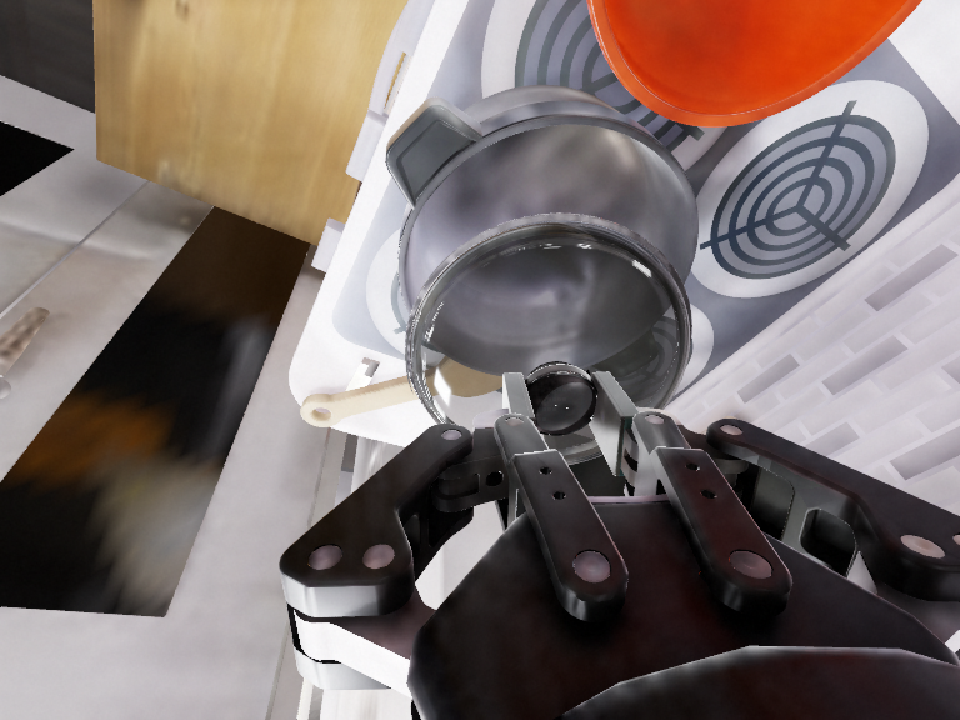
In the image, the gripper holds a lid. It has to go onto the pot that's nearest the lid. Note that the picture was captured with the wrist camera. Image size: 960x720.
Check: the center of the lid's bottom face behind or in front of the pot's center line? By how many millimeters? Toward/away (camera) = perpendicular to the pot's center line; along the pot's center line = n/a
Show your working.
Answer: Leading end at (546, 354), pot at (543, 276)
Gap along the axis ≈ 15.7 mm
Pushed straight on, it lands at (539, 331)
Its miss has a component of 51.1 px away from the viewer
Scale that way ≈ 1.78 px/mm
Offset = 51.1 / 1.78 = 28.7 mm
Answer: 28.7 mm behind
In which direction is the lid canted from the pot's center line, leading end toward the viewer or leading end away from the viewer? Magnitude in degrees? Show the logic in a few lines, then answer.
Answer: If it were straight, the lid would be seen about 46° from end-on
It's seen about 33° from end-on
Its tail end leans 46 - 33 = 13° toward the viewer, so its leading end points away from the viewer
Answer: 13° away
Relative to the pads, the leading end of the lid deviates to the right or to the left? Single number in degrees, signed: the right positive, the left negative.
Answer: 1
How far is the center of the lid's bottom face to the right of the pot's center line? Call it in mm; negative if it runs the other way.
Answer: -8.1
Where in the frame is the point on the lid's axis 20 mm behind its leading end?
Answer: (553, 381)
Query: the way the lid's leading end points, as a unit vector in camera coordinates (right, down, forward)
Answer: [-0.01, -0.54, 0.84]
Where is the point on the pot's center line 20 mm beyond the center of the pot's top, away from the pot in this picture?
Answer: (553, 306)
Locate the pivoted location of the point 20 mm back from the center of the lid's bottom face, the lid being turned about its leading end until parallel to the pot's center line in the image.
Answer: (555, 389)
